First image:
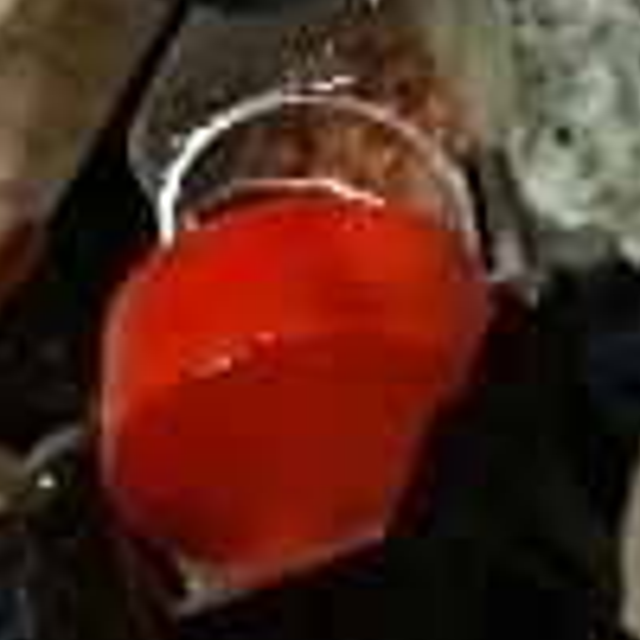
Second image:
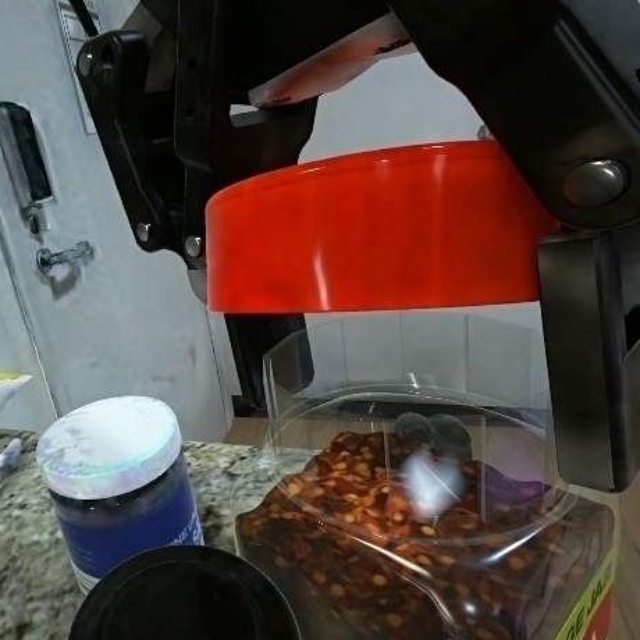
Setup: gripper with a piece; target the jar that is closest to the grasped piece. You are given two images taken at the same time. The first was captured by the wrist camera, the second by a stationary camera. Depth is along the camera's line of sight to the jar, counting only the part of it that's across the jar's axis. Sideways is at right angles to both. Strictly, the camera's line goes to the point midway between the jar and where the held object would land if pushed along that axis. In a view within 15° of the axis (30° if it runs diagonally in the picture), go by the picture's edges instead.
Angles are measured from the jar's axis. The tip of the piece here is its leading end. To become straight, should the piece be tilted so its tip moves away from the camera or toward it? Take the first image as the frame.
It should be tilted so its tip moves away from the camera.
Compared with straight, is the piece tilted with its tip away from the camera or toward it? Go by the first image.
It's tilted with its tip toward the camera.
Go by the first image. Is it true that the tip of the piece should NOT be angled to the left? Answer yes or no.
yes
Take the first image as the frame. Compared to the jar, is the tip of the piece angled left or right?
Left.
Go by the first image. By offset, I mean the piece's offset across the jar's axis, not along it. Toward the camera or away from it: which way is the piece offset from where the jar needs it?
Toward
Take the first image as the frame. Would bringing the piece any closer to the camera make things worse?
Yes
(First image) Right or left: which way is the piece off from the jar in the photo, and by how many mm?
Right, 1.5 mm
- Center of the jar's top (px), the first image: (299, 312)
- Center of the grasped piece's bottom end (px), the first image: (304, 336)
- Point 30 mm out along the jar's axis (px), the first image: (268, 451)
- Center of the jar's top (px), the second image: (394, 355)
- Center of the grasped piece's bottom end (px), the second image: (358, 303)
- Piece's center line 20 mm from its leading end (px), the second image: (356, 197)
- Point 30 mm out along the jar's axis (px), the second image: (385, 200)
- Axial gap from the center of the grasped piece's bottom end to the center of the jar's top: 1.15 cm
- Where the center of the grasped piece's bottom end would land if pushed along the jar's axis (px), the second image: (363, 357)
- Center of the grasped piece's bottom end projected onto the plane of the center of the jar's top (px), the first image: (314, 288)
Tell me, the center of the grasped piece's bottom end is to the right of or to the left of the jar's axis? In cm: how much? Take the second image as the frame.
Left, 0.53 cm
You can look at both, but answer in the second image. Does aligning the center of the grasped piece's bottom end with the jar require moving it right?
Yes
